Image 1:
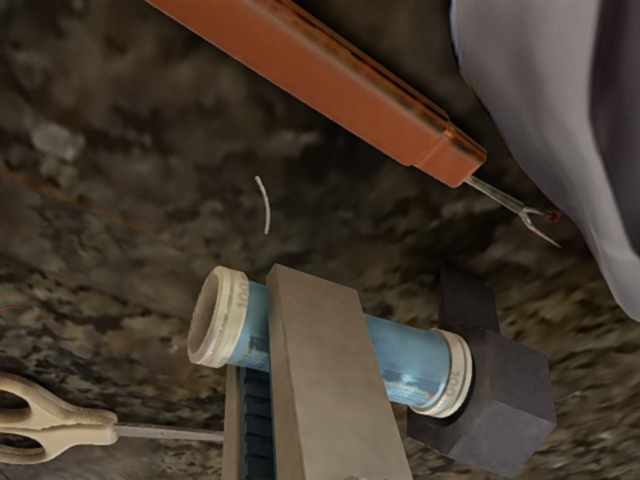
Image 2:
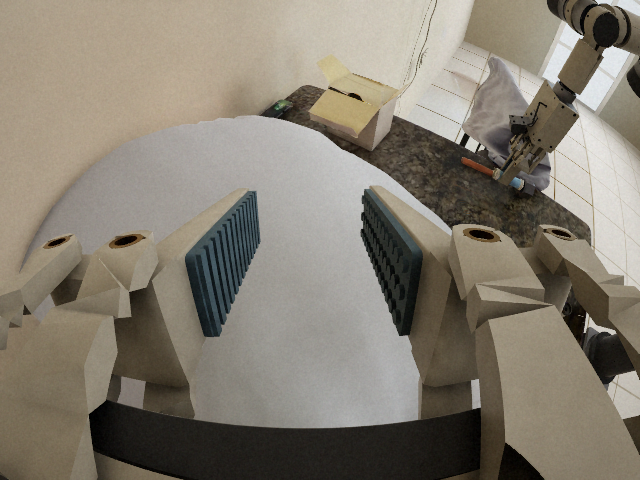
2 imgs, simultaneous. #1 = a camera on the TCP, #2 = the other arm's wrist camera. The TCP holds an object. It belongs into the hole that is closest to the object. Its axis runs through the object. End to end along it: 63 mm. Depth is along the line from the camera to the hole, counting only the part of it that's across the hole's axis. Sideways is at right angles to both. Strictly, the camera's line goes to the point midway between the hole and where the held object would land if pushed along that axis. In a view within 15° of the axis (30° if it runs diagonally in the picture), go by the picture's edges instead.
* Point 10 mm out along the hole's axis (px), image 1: (411, 371)
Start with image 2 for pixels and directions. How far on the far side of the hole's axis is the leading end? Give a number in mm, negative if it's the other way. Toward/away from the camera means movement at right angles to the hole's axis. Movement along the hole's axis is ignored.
+2
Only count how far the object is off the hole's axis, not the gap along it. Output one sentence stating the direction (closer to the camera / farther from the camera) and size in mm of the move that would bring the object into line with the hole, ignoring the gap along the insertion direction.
Move it 2 mm closer to the camera.
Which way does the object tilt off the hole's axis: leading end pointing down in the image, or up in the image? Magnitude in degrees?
Down, 1°
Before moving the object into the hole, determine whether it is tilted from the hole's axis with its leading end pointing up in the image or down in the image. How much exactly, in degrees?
Down, 1°
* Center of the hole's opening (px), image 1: (444, 384)
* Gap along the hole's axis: 3 mm
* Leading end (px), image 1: (445, 375)
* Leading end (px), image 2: (521, 185)
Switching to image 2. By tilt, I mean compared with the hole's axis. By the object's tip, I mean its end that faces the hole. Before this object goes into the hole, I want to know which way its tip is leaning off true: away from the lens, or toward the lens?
Away from the lens
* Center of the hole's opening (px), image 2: (522, 187)
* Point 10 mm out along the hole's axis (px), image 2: (517, 185)
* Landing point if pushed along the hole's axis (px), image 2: (522, 185)
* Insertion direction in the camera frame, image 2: [0.93, 0.32, -0.18]
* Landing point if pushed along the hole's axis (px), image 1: (454, 378)
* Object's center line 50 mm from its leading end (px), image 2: (499, 175)
